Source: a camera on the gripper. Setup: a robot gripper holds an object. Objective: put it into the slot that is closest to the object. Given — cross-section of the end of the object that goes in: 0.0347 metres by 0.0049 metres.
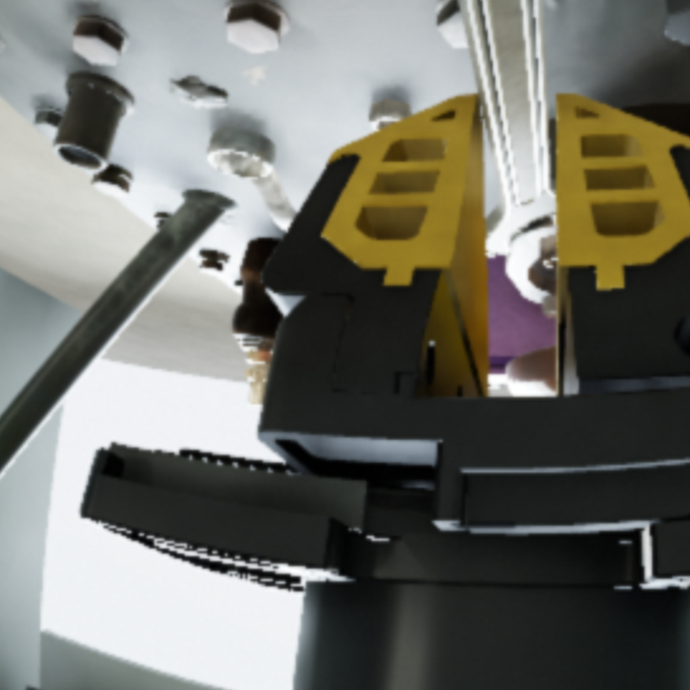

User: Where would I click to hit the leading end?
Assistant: (530, 233)
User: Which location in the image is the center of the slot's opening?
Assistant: (517, 362)
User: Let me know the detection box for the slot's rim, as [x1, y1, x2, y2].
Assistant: [481, 355, 553, 368]
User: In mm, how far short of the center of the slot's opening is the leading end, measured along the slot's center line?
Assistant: Hard to tell from nearly end-on: probably 126 to 162 mm. A side view would help.
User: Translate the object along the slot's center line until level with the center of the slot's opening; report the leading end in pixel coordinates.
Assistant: (532, 326)
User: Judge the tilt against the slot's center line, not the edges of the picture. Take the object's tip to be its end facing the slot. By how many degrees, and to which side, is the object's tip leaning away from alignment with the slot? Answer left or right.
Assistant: 2 degrees, right
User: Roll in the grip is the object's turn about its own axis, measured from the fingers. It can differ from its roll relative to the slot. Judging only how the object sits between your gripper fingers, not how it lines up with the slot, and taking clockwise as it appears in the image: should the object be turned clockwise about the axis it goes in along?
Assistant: Yes
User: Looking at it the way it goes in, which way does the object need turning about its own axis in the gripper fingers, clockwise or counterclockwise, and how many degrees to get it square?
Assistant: 27° clockwise
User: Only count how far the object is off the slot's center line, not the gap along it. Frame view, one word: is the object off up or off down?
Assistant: up
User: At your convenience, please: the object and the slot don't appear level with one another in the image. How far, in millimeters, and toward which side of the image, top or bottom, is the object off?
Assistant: Toward the top, 19 mm
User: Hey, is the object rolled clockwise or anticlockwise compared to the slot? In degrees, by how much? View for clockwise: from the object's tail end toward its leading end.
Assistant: anticlockwise, 27°
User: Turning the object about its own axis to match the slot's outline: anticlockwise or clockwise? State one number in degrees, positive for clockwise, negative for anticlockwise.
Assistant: 27
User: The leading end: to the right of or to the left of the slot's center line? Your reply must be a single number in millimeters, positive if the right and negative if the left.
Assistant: 8
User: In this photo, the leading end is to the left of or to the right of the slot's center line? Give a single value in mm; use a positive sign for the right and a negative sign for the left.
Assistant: 8
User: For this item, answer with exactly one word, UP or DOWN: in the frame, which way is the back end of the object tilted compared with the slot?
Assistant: DOWN
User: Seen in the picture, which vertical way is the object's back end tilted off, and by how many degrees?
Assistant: Down, 3°
